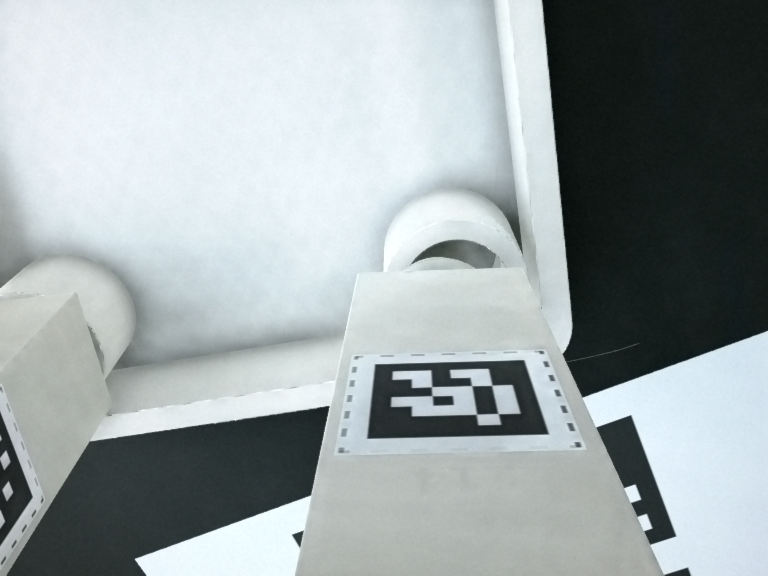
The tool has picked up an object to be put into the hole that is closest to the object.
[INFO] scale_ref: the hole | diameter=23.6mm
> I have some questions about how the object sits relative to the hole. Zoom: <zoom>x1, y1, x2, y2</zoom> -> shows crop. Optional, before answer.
<zoom>270, 150, 630, 510</zoom>
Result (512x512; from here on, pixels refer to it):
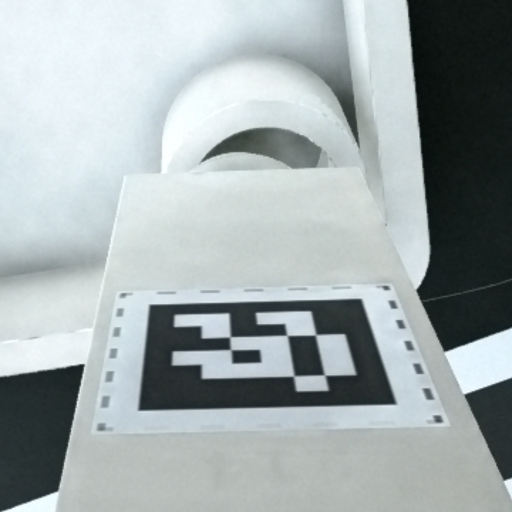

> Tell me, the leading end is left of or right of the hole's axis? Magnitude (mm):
left, 4 mm

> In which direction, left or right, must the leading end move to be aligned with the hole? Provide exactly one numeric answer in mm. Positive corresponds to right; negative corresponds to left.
+4

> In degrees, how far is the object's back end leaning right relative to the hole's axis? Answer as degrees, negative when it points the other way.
-0.4

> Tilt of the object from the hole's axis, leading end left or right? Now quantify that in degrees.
right, 0.4 degrees

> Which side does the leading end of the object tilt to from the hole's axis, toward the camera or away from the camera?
away

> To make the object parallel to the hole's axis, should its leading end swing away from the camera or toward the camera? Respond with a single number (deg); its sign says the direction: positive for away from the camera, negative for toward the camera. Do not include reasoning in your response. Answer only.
-4.6

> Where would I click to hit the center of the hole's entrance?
x=264, y=200

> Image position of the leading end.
x=237, y=213

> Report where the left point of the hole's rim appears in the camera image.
x=187, y=212

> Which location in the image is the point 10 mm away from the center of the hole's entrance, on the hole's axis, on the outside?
x=269, y=227

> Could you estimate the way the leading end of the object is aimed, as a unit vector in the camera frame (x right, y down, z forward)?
[0.03, -0.32, 0.95]

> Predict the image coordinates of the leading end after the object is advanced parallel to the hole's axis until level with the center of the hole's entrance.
x=235, y=201

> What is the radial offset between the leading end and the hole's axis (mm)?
4 mm
